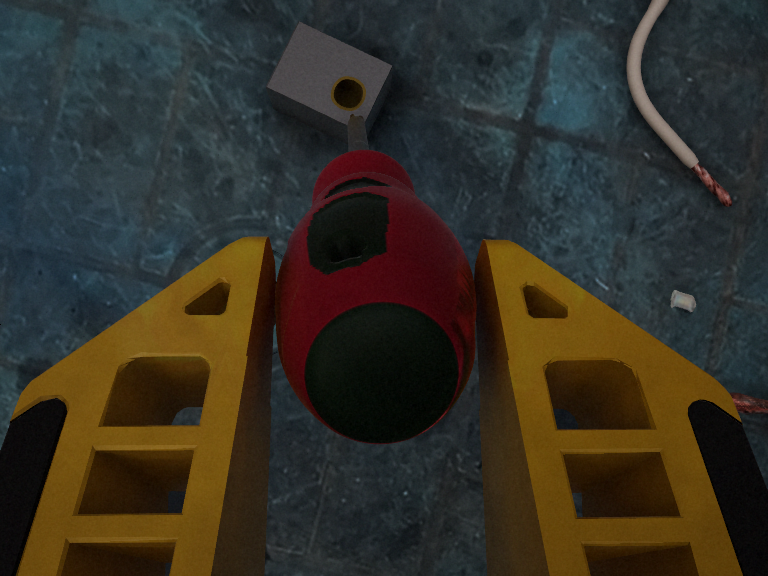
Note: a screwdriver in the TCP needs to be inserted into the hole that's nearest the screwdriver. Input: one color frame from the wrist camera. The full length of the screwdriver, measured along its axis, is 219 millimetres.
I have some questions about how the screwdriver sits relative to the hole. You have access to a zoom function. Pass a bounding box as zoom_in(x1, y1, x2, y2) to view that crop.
zoom_in(290, 70, 420, 200)
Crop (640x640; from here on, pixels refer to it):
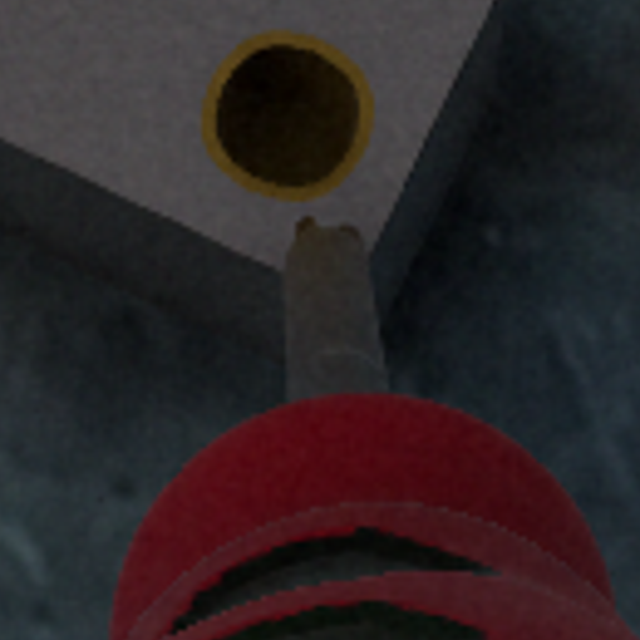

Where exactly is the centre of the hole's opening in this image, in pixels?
(287,116)

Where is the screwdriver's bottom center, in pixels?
(322,241)

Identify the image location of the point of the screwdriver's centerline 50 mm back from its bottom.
(333,356)

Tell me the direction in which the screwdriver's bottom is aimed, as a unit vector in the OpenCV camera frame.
[-0.04, -0.32, 0.95]

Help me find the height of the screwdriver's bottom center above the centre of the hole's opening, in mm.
2 mm

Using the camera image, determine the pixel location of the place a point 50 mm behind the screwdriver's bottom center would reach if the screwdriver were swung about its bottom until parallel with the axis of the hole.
(319,26)

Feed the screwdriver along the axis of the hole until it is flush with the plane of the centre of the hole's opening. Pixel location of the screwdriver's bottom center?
(322,247)

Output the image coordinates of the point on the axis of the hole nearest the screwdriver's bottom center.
(287,109)

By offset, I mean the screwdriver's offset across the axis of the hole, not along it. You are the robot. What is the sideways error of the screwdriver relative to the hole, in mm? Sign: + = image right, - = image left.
+2 mm

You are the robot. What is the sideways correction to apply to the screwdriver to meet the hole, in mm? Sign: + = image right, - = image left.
-2 mm

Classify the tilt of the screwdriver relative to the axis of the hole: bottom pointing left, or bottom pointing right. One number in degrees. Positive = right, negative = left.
0

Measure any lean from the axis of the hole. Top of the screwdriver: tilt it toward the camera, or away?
Away

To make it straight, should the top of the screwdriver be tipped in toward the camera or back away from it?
It should be tipped 23 degrees back away from the camera.

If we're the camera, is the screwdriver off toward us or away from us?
toward us
